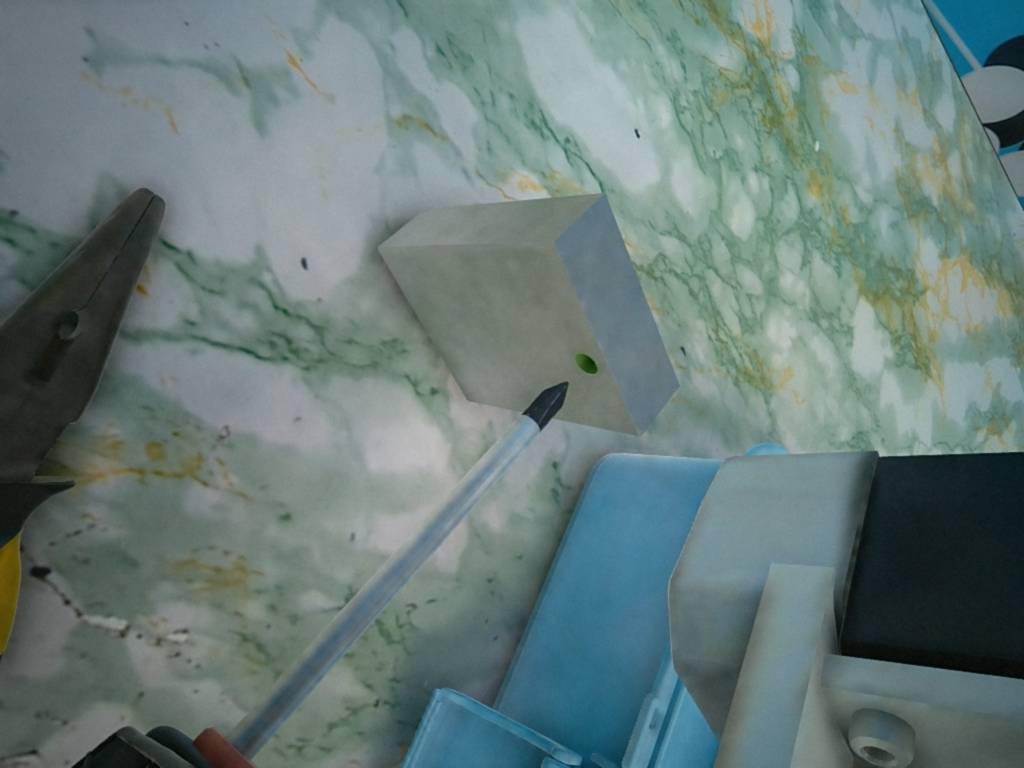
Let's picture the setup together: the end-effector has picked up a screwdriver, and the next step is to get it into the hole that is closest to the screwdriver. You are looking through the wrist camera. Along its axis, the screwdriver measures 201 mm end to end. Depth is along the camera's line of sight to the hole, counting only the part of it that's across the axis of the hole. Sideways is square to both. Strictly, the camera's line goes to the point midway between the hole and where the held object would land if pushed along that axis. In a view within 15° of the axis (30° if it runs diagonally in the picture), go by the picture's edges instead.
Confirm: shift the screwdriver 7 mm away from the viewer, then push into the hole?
Yes. It's already straight, so go ahead.
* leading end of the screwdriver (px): (567, 382)
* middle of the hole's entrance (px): (586, 363)
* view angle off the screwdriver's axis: 58°
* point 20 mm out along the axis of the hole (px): (540, 416)
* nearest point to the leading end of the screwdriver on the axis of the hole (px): (558, 395)
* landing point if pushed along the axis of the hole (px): (595, 350)
